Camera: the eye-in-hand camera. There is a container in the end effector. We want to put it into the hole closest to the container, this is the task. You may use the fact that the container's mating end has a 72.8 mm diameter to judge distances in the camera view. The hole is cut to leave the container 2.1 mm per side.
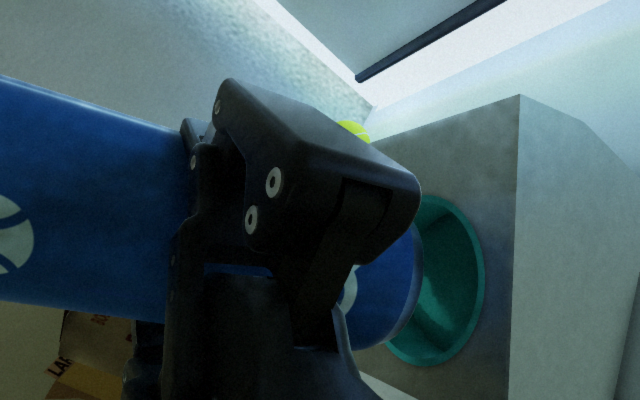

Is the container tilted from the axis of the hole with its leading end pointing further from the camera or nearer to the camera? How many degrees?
Nearer, 5°
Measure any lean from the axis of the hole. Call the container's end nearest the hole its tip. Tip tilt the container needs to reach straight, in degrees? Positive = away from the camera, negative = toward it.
+5°
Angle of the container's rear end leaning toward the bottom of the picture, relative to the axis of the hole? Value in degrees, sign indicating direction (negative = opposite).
-6
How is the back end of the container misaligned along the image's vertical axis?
Tilted up
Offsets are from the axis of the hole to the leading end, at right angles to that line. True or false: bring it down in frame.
False
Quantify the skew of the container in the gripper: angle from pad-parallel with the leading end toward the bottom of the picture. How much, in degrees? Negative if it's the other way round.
0
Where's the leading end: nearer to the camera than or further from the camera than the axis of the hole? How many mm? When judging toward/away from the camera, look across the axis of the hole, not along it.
Nearer, 1 mm
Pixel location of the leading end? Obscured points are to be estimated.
[383, 275]
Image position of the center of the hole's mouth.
[415, 276]
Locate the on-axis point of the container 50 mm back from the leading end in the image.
[288, 253]
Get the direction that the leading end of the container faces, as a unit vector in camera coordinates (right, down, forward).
[0.89, 0.26, 0.37]
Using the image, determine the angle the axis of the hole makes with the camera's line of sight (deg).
48°
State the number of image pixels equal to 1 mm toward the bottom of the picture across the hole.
2.0
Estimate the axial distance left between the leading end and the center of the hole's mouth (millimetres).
21 mm
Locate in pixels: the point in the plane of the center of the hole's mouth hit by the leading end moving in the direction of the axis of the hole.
[416, 278]
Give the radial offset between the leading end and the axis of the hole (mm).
1 mm
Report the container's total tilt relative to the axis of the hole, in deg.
8°
